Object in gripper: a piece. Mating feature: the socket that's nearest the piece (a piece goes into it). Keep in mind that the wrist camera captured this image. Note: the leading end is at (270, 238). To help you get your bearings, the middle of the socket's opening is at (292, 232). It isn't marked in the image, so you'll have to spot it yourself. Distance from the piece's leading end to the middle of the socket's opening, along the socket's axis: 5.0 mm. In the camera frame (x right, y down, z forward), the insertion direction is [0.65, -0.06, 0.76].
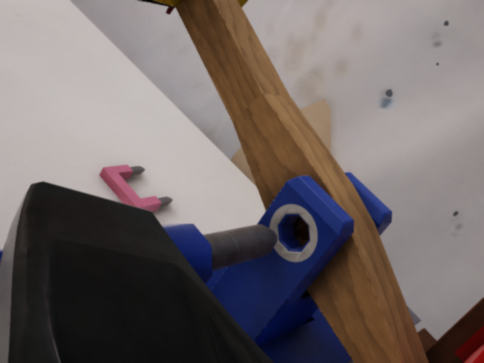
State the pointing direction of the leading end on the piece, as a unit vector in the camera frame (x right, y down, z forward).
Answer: [0.54, -0.03, 0.84]
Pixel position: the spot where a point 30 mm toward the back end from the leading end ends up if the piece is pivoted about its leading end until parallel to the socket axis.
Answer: (183, 258)
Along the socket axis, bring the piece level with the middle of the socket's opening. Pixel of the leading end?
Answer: (281, 235)
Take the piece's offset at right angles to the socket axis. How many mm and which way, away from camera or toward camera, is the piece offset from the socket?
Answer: 3.8 mm away from the camera.
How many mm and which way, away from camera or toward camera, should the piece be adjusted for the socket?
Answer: 3.8 mm toward the camera.
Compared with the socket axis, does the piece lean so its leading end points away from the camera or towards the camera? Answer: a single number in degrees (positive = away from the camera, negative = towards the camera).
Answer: 8
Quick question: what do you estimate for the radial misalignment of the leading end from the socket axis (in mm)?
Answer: 3.8 mm
